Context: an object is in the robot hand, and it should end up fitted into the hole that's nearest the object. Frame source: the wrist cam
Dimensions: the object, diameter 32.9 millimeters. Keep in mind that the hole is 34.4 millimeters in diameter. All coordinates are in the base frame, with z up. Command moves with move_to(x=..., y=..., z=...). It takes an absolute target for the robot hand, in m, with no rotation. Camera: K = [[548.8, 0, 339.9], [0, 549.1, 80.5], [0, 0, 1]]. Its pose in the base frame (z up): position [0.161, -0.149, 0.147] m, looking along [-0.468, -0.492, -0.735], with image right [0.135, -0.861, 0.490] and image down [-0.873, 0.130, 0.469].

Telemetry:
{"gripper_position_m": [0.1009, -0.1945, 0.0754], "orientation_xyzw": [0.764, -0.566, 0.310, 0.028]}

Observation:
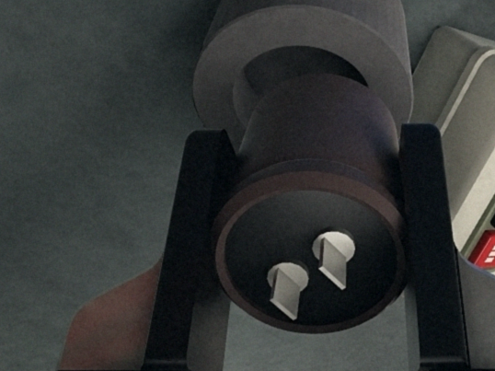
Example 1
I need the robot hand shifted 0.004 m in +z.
move_to(x=0.1009, y=-0.1945, z=0.0794)
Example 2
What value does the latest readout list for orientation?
[0.764, -0.566, 0.310, 0.028]
